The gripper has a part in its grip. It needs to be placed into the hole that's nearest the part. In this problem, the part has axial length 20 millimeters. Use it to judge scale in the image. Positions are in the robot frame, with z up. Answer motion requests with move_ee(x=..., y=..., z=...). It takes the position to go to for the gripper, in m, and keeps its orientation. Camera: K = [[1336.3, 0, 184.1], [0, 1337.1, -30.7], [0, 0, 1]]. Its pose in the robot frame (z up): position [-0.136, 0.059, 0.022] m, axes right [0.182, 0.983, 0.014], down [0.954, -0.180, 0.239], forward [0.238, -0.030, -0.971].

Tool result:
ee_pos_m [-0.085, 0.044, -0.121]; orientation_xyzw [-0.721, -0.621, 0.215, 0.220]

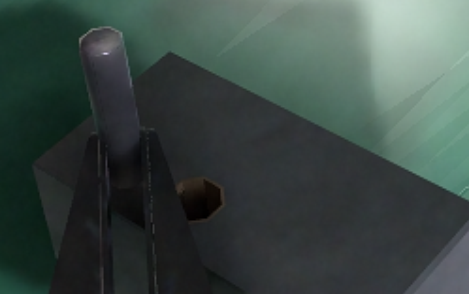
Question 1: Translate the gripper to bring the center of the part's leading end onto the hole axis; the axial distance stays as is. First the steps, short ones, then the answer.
Now at [-0.085, 0.044, -0.121]
Move by [0.001, 0.007, 0.001]
x: -0.085 + 0.001 = -0.084
y: 0.044 + 0.007 = 0.051
z: -0.121 + 0.001 = -0.120
So: move_ee(x=-0.084, y=0.051, z=-0.120)
